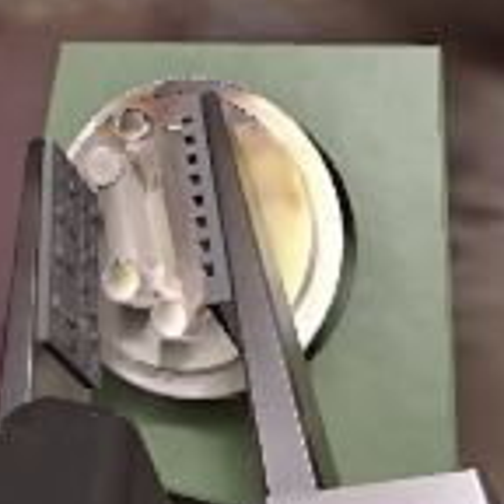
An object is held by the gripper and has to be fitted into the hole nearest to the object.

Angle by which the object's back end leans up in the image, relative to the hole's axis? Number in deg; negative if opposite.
-1
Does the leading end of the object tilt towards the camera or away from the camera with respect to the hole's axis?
Away
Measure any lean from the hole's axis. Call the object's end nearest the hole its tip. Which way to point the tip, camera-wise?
Toward the camera.
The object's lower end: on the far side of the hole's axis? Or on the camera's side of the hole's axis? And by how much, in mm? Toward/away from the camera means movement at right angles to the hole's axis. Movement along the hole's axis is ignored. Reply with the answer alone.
Camera's side, 0.7 mm
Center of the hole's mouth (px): (204, 231)
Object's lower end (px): (188, 226)
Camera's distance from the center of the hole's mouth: 19.2 cm
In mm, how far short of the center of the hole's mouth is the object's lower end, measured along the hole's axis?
Unclear at this size: probably 7 to 28 mm. A closer look would settle it.
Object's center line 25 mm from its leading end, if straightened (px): (151, 207)
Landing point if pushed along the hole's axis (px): (205, 235)
